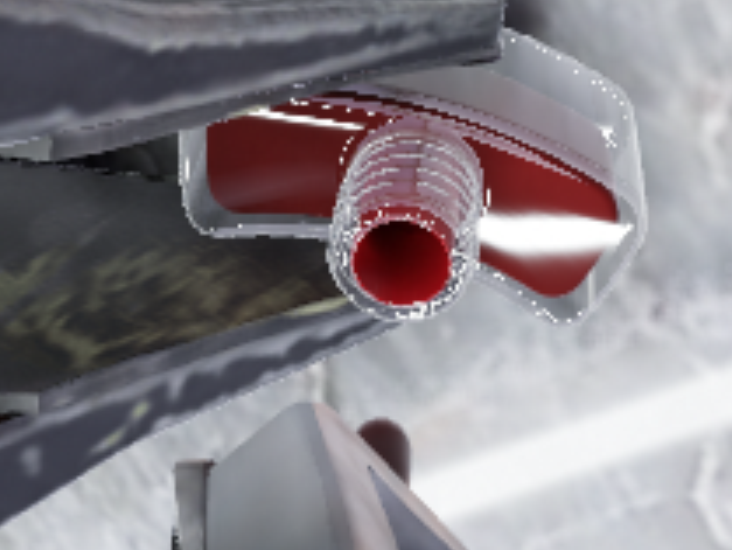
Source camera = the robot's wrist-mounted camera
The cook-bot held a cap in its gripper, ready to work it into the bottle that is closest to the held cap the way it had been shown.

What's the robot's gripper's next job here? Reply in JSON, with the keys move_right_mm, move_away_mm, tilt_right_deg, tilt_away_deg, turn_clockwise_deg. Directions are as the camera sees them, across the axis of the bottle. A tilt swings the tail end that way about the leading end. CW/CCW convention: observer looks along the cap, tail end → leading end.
{"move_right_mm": -0.2, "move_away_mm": 2.0, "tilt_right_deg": -5, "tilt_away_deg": 1, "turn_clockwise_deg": 0}
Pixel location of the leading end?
(380, 438)
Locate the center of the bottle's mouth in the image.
(401, 263)
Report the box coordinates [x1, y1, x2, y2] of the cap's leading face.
[348, 412, 411, 465]
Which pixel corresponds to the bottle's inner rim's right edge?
(448, 270)
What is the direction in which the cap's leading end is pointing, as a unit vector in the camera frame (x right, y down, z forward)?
[-0.02, -0.46, 0.89]
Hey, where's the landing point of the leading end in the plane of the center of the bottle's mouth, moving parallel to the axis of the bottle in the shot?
(406, 241)
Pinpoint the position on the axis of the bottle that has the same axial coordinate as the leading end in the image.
(374, 465)
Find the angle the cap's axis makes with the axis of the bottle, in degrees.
5
